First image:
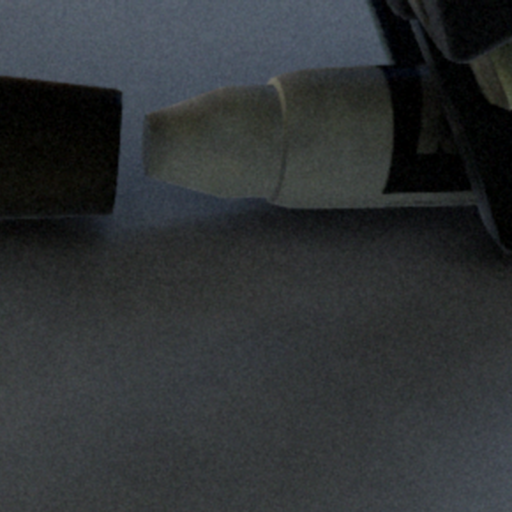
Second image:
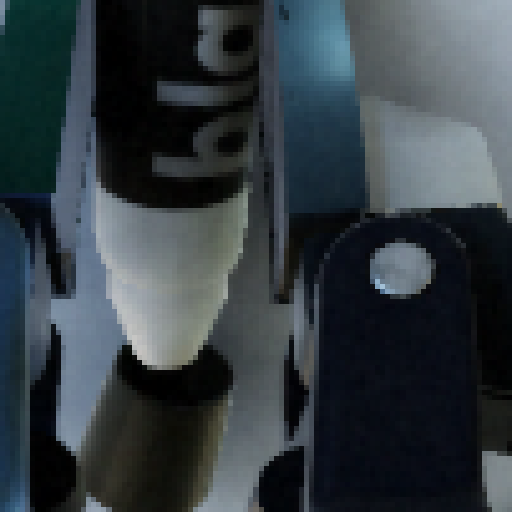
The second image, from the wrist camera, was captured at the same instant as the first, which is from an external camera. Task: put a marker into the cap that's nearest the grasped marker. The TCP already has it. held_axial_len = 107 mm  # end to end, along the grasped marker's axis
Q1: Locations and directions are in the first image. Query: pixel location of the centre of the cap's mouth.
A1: (117, 153)

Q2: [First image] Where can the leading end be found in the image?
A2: (146, 145)

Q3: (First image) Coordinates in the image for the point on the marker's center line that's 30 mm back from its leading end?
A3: (380, 136)

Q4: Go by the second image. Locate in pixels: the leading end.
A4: (165, 349)

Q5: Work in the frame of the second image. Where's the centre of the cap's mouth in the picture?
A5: (174, 369)

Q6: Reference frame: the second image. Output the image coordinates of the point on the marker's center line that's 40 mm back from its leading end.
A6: (175, 84)

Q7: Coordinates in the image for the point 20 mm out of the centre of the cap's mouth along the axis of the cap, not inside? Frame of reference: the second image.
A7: (207, 255)

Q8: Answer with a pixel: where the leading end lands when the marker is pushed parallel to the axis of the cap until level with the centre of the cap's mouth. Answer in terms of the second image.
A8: (160, 368)

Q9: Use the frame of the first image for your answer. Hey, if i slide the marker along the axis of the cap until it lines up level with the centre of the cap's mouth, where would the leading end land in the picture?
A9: (118, 144)

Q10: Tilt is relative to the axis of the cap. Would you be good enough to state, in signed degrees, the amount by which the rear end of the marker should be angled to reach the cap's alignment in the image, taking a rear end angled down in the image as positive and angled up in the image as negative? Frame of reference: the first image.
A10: +4°

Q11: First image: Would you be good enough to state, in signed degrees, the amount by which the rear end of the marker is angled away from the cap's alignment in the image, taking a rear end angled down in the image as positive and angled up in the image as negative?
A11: -4°

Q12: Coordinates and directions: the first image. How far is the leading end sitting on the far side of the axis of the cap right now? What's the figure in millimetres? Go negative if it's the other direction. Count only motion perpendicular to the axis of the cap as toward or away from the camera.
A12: +1.6

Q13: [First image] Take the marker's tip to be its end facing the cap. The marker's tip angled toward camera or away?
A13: toward
